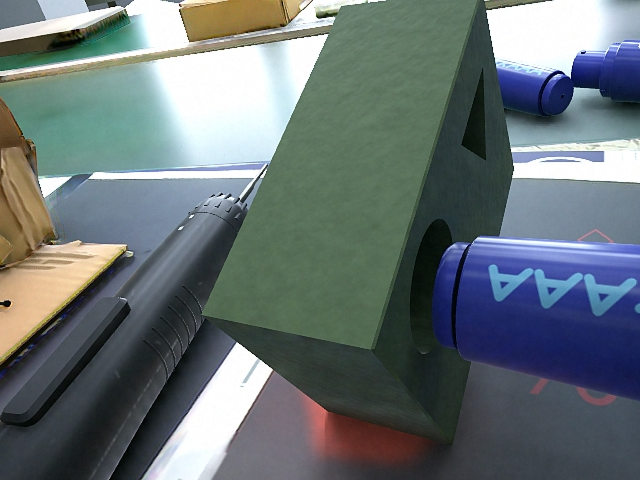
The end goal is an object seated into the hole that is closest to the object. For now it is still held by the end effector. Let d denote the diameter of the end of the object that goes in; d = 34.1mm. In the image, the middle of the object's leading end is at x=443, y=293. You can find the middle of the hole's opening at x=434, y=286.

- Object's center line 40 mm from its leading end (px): x=613, y=318
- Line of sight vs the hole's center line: 73°
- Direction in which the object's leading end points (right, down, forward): [-0.87, -0.10, 0.48]
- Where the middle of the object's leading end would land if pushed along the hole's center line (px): x=434, y=291
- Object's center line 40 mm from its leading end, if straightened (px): x=613, y=317
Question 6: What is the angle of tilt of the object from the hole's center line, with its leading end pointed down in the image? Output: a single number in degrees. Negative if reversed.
0
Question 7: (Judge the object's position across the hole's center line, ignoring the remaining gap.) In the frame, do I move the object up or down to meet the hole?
up
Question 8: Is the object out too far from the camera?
Yes
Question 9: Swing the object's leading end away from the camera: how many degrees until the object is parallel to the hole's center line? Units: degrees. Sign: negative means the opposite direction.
0
